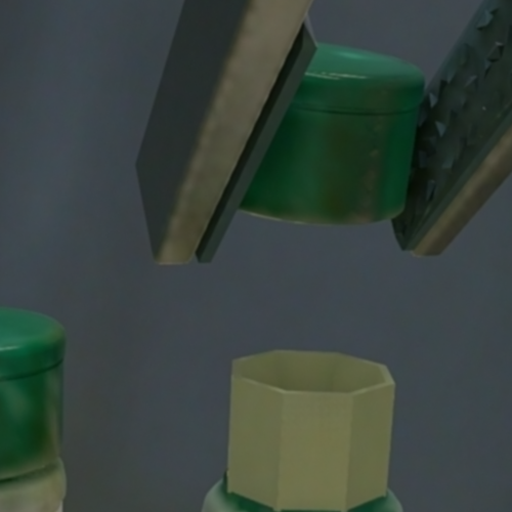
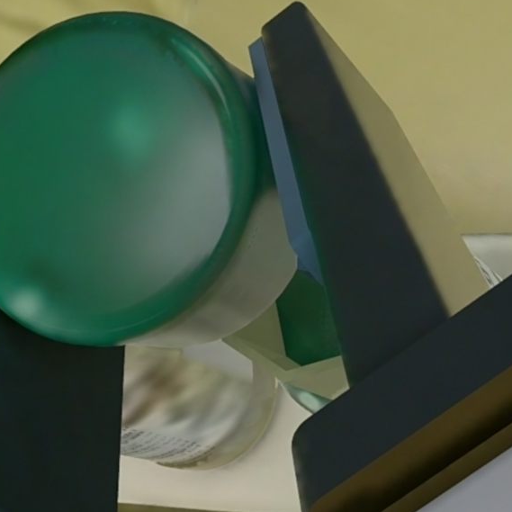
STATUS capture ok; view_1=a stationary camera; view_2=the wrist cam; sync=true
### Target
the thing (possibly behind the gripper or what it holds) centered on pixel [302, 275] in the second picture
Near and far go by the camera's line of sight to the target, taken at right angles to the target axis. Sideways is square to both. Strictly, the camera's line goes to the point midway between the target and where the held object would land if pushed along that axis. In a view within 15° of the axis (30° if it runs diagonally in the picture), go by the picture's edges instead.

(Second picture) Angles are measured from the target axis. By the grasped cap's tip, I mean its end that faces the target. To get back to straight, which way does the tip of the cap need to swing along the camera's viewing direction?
Toward the camera
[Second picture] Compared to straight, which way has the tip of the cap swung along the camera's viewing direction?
Away from the camera
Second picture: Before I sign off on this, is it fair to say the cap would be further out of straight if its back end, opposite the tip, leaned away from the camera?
No
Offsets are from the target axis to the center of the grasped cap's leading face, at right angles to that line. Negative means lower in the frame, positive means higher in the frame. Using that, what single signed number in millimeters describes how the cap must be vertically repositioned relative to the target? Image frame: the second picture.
-0.7 mm
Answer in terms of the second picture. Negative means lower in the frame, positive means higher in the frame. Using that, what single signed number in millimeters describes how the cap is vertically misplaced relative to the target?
+0.7 mm
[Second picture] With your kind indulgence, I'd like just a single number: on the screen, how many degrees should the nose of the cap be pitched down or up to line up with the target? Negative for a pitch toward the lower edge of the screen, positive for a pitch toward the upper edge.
-4.1°
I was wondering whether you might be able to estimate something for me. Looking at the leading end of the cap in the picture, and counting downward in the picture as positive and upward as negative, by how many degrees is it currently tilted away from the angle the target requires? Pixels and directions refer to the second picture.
-4.1°
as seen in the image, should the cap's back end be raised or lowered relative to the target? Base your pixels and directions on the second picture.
it should be raised.
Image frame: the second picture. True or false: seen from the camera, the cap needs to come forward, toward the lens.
True
